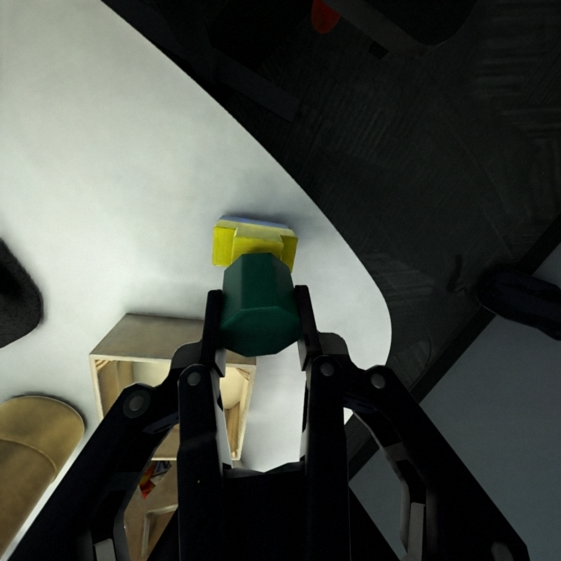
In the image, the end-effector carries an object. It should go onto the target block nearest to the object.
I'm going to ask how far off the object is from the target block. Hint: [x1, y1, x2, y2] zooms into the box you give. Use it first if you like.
[150, 170, 330, 350]
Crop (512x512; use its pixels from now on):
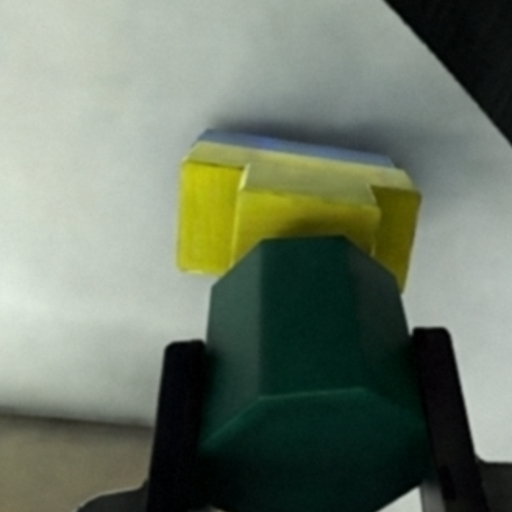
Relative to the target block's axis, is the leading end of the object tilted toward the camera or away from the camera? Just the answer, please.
Toward
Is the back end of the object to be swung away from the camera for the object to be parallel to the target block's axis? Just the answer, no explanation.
No
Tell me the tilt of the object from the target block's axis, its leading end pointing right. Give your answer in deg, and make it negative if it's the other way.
-1
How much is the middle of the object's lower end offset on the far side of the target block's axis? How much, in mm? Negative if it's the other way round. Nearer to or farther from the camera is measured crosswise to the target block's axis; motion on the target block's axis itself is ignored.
6.7
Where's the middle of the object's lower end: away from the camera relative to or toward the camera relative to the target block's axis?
Away
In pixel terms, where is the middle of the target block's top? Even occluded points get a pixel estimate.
(301, 264)
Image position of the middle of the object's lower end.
(305, 309)
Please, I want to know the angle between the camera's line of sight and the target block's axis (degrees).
19°
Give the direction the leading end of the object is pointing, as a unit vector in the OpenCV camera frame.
[-0.11, -0.66, 0.75]
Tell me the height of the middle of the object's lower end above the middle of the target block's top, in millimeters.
8.8 mm
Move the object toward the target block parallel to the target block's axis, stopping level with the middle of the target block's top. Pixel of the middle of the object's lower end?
(304, 293)
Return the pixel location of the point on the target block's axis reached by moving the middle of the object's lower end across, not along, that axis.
(302, 279)
